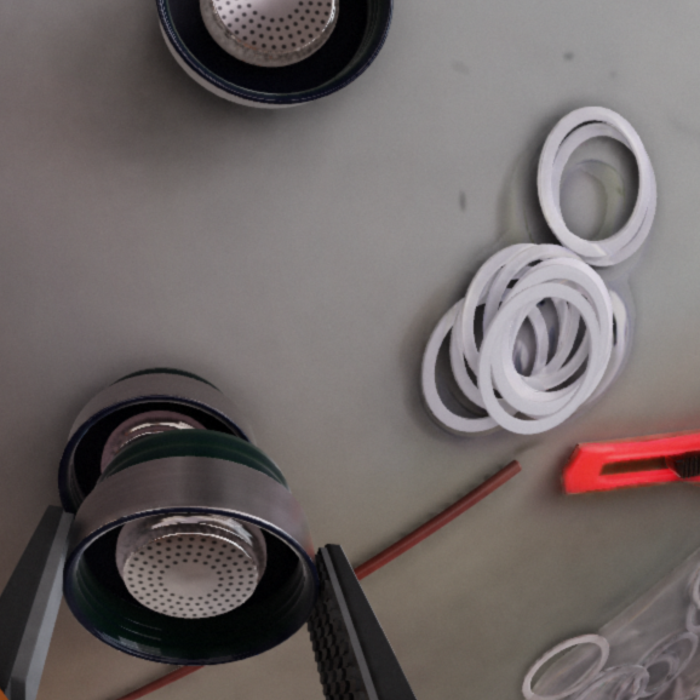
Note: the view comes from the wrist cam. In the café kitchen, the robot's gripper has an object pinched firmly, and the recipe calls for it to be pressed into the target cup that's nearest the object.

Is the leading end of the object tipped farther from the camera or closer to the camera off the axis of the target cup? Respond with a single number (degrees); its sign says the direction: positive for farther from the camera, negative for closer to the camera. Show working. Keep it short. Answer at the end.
If it were straight, the object would be seen about 33° from end-on
It's seen about 43° from end-on
Its back end leans 43 - 33 = 10° farther from the camera, so its leading end points closer to the camera
Final answer: -10
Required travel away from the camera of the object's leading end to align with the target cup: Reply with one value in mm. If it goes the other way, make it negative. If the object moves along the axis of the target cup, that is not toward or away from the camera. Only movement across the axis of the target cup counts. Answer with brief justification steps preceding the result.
Leading end at (192, 505), target cup at (160, 490)
Gap along the axis ≈ 13.7 mm
Pushed straight in, it lands at (191, 482)
Its miss has a component of 8.2 px closer to the camera
Scale that way ≈ 2.6 px/mm
Offset = 8.2 / 2.6 = 3.2 mm
Final answer: 3.2
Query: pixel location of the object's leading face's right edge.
(288, 506)
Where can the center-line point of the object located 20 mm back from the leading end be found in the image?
(191, 552)
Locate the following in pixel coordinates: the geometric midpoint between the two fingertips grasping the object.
(191, 542)
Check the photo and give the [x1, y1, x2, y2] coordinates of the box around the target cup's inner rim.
[62, 400, 257, 566]
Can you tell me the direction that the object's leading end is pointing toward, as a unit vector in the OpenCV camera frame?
[0.01, -0.49, 0.87]
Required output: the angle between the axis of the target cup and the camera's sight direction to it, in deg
32
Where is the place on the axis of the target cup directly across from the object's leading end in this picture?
(159, 513)
